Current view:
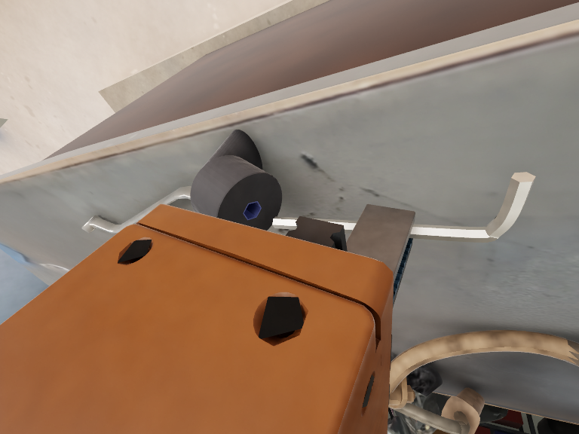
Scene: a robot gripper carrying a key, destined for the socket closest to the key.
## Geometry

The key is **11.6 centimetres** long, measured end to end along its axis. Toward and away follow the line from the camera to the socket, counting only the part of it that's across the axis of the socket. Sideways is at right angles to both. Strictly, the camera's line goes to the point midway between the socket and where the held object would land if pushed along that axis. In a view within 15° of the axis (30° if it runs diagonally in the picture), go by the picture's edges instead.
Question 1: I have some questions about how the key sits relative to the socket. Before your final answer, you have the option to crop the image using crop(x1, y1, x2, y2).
crop(210, 160, 310, 260)
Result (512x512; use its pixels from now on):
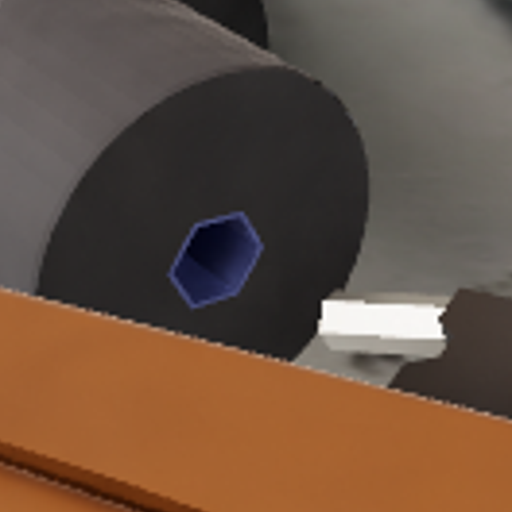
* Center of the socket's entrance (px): (217, 260)
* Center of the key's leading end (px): (332, 319)
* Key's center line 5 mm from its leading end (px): (370, 321)
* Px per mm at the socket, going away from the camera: 5.7
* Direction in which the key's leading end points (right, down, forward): [-0.92, -0.04, 0.39]
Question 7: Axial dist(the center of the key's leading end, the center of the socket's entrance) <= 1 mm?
No
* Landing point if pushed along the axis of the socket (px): (265, 271)
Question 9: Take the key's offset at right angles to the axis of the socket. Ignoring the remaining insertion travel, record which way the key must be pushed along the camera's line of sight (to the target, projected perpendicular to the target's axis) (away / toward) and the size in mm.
Toward, 8.2 mm
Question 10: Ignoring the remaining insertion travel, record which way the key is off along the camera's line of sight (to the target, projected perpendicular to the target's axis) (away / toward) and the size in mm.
Away, 8.2 mm
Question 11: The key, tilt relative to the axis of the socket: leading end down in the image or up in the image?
Down
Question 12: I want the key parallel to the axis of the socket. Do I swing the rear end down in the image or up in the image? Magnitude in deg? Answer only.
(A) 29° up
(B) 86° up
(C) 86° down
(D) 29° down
D
